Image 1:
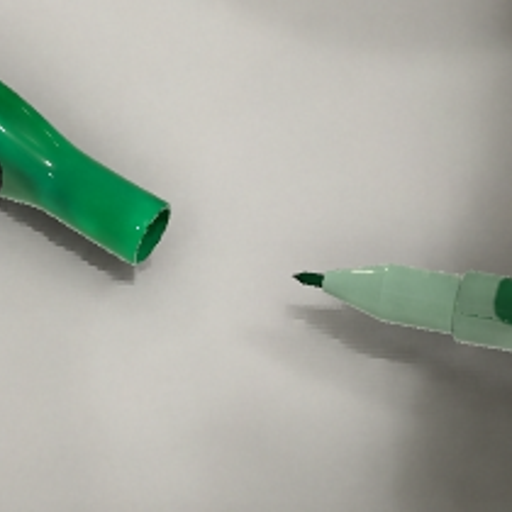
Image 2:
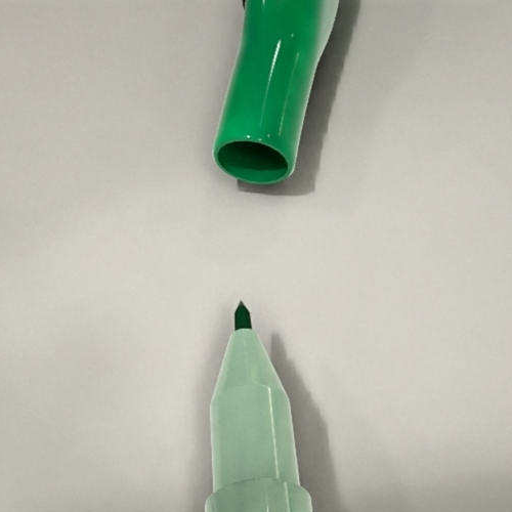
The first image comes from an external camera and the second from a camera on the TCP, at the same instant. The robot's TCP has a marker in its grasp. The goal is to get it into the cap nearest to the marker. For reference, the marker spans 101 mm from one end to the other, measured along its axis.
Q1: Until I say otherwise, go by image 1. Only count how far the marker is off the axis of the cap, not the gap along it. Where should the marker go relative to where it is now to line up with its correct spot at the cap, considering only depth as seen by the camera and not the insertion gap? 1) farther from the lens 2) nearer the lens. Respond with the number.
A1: 1
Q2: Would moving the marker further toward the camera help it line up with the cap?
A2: No
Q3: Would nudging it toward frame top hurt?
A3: Yes
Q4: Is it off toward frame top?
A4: Yes
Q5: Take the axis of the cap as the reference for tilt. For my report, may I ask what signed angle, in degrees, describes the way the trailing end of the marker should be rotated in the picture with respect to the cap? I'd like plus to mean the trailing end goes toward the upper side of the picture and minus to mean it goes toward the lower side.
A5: -20°
